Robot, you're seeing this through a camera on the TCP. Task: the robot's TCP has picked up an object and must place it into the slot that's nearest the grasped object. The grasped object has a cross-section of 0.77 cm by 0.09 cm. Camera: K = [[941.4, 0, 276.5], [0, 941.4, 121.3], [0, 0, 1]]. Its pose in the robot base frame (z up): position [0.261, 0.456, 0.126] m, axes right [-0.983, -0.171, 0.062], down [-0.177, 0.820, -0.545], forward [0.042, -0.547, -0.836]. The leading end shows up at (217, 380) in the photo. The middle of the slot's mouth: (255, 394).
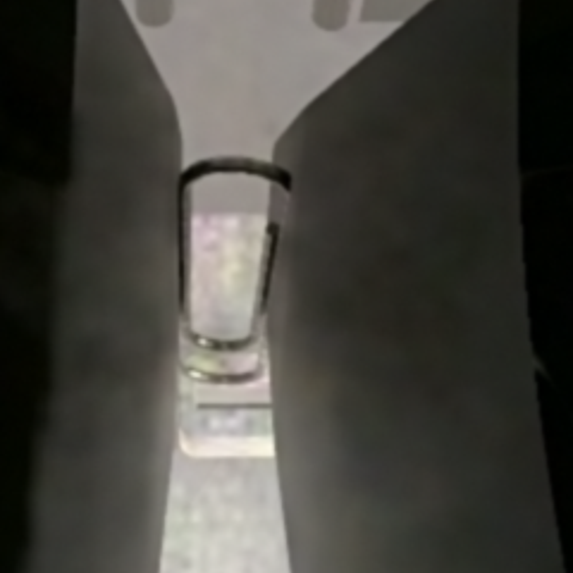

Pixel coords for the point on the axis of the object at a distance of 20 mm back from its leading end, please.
(224, 280)
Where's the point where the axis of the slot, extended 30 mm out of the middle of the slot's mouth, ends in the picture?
(279, 231)
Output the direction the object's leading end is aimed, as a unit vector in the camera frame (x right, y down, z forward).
[-0.08, 0.55, 0.83]
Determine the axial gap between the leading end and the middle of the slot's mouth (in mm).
2
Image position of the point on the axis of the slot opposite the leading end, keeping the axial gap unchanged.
(256, 387)
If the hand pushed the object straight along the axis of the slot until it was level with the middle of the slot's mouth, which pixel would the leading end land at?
(216, 388)
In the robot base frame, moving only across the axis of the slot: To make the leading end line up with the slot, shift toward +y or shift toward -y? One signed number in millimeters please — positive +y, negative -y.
0
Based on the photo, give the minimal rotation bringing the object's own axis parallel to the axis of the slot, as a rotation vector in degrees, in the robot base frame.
[0, 1, 0]
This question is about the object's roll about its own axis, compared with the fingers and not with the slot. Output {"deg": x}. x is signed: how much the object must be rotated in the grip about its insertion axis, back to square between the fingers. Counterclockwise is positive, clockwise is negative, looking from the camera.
{"deg": 6}
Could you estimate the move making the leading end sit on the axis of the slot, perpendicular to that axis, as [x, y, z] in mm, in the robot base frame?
[-3.2, -0.1, 0.0]
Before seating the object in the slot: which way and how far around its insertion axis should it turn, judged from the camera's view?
counterclockwise 6°
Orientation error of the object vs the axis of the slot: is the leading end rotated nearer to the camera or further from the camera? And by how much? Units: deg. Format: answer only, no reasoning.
0°
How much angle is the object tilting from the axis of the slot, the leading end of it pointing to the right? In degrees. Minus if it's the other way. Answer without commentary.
-1
